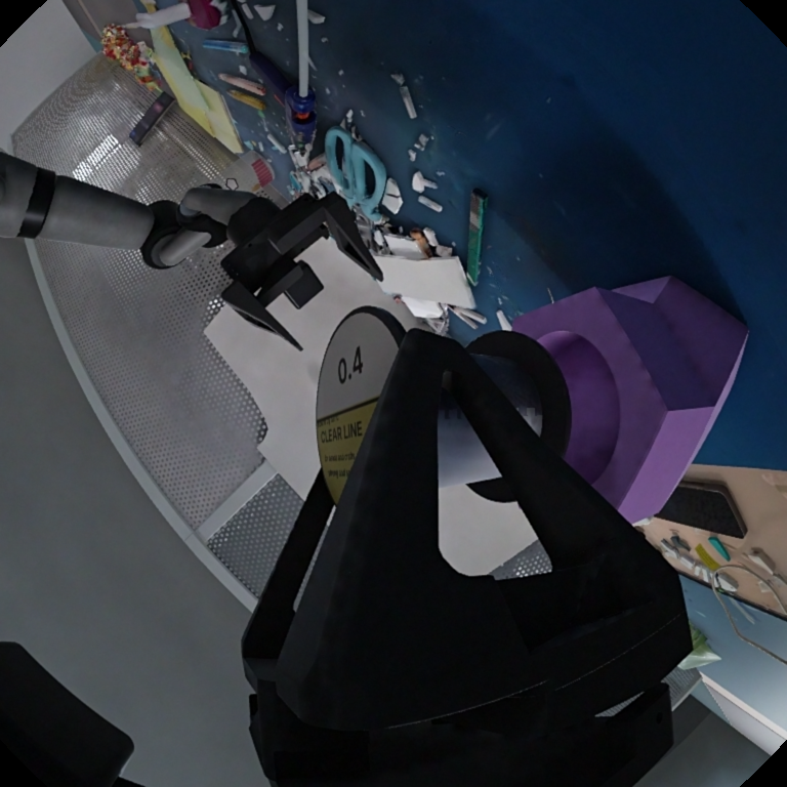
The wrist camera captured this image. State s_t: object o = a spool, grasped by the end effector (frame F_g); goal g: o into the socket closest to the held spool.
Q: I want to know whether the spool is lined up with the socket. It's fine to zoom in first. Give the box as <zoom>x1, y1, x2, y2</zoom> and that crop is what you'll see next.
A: <zoom>310, 150, 730, 570</zoom>
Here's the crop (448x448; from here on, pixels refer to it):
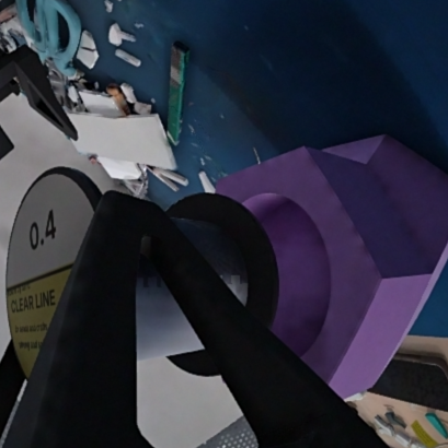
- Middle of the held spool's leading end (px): x=201, y=284
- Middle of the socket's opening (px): x=262, y=281
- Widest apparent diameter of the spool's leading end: 182 px
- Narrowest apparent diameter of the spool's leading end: 136 px
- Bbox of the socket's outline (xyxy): [213, 194, 331, 367]
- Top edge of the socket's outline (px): x=256, y=195
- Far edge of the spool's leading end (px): x=144, y=287
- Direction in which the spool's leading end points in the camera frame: [0.86, 0.02, 0.52]
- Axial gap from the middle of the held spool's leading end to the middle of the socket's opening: 32.3 mm
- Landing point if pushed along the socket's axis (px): x=264, y=281

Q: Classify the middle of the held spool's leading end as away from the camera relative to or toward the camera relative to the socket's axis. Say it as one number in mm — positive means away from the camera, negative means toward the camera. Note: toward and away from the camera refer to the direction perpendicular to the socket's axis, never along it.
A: -0.9

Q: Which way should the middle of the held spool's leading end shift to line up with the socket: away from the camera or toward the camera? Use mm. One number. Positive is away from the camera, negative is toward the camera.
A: 0.9

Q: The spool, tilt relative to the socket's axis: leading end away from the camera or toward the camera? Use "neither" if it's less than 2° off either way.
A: Away

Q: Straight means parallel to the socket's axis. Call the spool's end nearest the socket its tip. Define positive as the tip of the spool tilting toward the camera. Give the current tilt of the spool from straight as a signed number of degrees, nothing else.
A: -14
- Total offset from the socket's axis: 0.9 mm
